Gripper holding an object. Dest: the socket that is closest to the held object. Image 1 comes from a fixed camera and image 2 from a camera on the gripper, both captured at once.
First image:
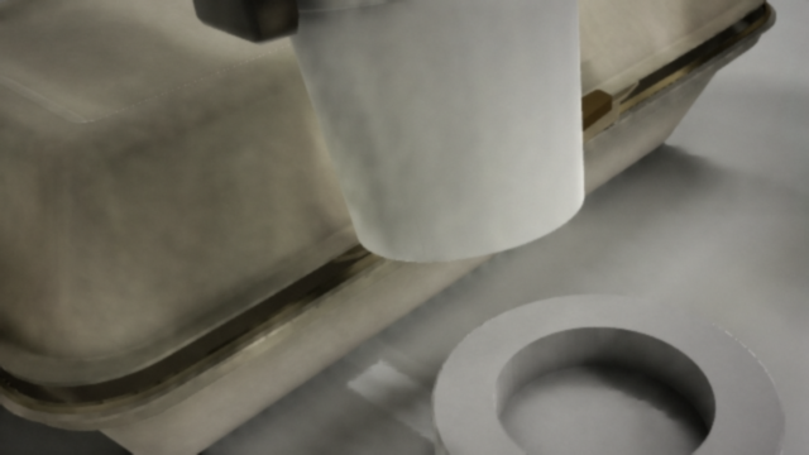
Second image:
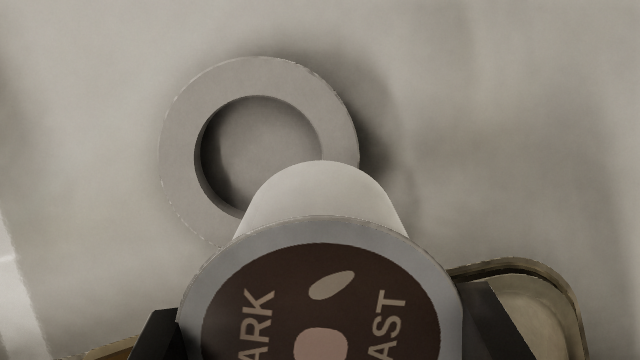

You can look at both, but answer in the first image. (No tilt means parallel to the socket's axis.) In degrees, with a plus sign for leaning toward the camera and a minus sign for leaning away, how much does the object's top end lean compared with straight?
-10°

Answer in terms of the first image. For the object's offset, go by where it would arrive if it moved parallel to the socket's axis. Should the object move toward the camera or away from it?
away

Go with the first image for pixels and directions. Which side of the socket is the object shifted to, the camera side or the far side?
The camera side, 2.6 mm.

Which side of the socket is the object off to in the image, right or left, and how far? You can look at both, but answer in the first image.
Left, 21.8 mm

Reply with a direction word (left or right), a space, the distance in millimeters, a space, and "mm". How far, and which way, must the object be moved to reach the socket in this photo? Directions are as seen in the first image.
right 21.8 mm

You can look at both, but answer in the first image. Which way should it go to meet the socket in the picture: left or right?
Right

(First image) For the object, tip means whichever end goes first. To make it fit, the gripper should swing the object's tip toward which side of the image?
Left
